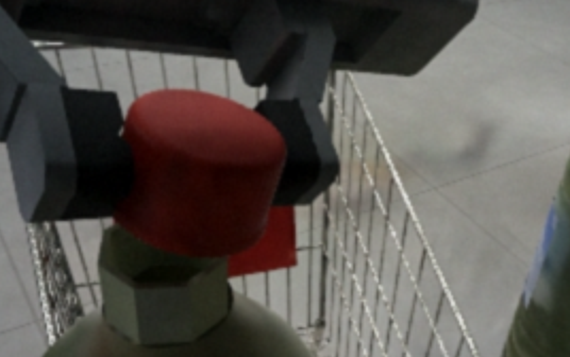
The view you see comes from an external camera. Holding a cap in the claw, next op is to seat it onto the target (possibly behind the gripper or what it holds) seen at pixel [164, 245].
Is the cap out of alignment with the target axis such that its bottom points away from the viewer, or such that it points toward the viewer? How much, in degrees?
Toward, 2°

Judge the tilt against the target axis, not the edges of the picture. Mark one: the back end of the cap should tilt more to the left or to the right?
left

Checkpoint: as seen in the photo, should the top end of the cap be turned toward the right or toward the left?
left

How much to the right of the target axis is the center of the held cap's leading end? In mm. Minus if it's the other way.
4.9

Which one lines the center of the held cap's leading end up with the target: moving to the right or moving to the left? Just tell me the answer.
Left

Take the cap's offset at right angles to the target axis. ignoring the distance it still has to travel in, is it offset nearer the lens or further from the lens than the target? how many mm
further from the lens, 4.1 mm

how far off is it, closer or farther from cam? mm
farther, 4.1 mm
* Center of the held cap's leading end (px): (188, 207)
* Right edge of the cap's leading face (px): (264, 219)
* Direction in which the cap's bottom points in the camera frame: [-0.36, 0.80, 0.48]
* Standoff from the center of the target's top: 5.6 mm
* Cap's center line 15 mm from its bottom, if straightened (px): (184, 142)
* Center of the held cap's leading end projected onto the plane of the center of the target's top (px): (189, 230)
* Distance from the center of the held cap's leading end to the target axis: 6.4 mm
